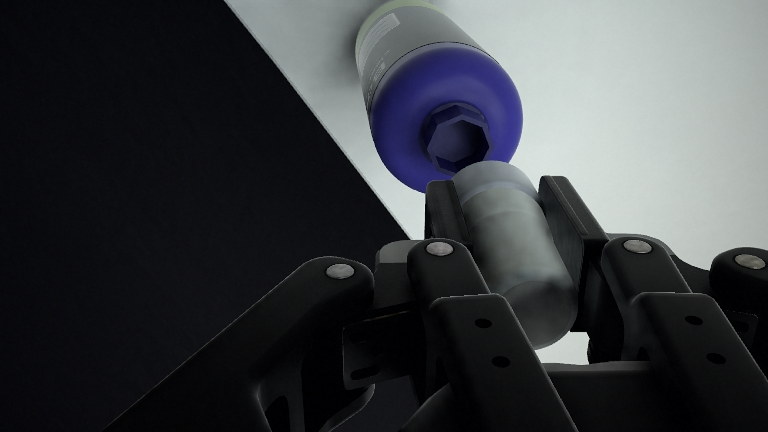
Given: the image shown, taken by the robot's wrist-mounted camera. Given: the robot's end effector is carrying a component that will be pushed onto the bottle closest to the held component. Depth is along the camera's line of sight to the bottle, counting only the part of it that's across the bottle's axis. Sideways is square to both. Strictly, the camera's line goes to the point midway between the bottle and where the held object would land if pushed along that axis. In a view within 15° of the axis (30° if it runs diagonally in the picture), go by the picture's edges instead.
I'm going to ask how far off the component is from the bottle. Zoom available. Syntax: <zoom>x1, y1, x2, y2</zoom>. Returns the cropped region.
<zoom>320, 60, 650, 390</zoom>
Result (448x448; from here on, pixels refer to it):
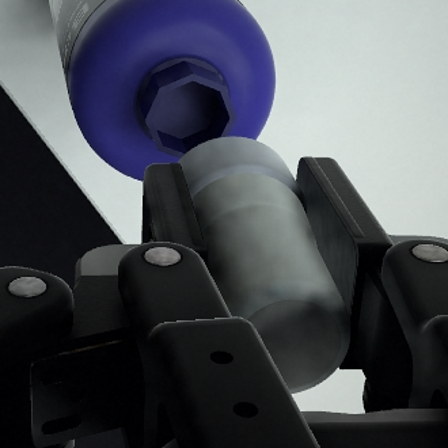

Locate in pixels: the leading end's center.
(227,197)

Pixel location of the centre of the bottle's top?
(191,118)

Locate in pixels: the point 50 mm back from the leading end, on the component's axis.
(285,340)

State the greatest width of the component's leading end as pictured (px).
133 px

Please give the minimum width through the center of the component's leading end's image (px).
118 px

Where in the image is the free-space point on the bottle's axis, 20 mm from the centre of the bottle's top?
(209,150)

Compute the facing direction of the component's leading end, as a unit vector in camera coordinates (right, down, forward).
[-0.03, -0.42, 0.91]

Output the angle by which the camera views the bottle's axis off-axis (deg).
21 degrees

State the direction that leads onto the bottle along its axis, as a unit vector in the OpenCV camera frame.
[-0.08, -0.41, 0.91]

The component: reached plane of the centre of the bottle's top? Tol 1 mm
No

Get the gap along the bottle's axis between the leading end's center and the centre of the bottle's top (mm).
29.6 mm

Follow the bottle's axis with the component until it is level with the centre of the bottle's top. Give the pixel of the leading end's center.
(198,143)

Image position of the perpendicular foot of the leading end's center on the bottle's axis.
(219,168)

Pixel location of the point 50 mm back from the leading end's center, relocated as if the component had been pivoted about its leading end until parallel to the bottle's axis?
(302,335)

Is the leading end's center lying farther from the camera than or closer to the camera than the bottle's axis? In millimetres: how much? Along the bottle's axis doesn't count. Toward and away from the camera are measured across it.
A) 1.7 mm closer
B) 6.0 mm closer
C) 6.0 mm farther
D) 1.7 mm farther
C

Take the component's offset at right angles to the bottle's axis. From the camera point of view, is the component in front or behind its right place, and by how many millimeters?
Behind, 6.0 mm
